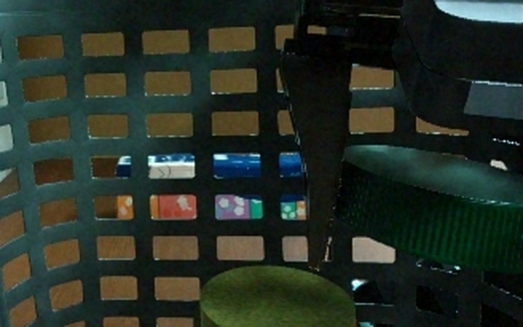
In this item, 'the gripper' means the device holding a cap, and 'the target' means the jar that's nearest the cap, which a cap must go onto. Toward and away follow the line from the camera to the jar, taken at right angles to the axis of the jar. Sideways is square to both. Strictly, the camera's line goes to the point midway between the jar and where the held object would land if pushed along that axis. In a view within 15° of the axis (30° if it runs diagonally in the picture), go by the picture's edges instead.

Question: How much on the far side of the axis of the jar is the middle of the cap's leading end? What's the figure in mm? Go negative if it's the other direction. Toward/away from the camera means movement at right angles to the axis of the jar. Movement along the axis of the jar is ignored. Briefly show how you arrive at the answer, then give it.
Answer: Lower end at (429, 226), jar at (274, 298)
Gap along the axis ≈ 36.5 mm
Pushed straight on, it lands at (429, 326)
Its miss has a component of 3.8 px to the near side
Scale that way ≈ 1.38 px/mm
Offset = 3.8 / 1.38 = 2.8 mm
So: -2.8
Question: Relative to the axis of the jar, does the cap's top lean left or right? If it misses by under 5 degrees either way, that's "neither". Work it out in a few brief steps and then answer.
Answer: Lower end at (429, 226)
20 mm back along its center line: (438, 170)
If it were straight, that would be at (429, 169)
The difference has a component of 9.5 px right
At about 3.38 px/mm, that's 9.5 / 3.38 = 2.8 mm
Its top leans asin(2.8 / 20) = 8° that way, so its lower end points left
So: right
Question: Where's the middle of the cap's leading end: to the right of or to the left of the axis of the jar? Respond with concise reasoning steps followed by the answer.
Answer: Lower end at (429, 226), jar at (274, 298)
Gap along the axis ≈ 36.5 mm
Pushed straight on, it lands at (429, 326)
Its miss has a component of 155.8 px right
Scale that way ≈ 2.94 px/mm
Offset = 155.8 / 2.94 = 53.0 mm
So: right
